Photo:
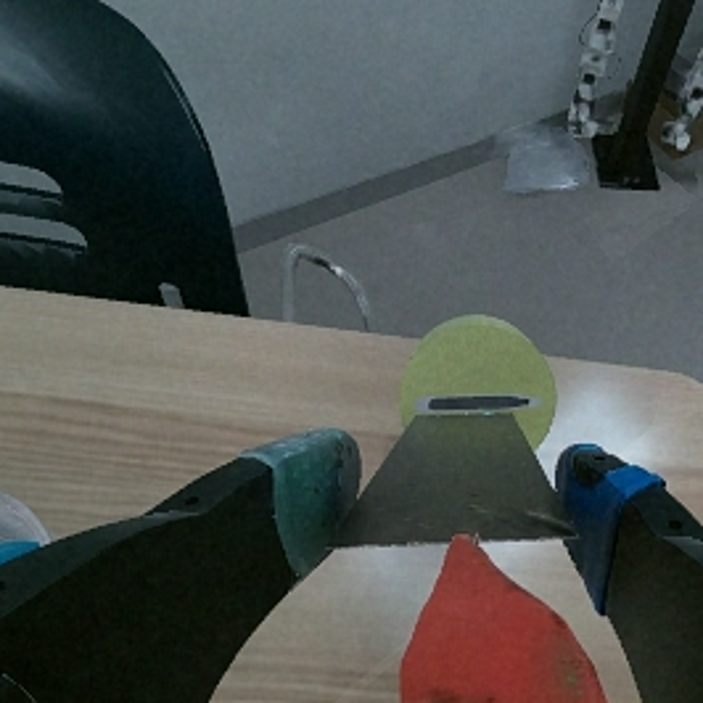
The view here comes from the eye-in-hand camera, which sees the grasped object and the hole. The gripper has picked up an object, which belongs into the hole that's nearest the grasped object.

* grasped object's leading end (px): (464,414)
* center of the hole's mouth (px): (479,402)
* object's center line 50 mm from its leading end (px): (465,434)
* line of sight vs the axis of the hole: 15.1 deg
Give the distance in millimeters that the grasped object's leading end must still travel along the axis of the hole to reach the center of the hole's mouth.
Can't tell exactly at this size: probably 0 to 28 mm. A closer look would help.
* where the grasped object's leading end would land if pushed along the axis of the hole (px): (463,403)
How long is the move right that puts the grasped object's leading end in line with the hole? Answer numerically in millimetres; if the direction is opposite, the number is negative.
7.6
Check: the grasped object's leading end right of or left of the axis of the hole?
left
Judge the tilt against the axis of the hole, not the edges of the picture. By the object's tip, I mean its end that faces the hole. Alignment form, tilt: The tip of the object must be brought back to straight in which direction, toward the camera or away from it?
The tip must be brought back 8.0° toward the camera.
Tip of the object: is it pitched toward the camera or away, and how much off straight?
Away, 8.0°
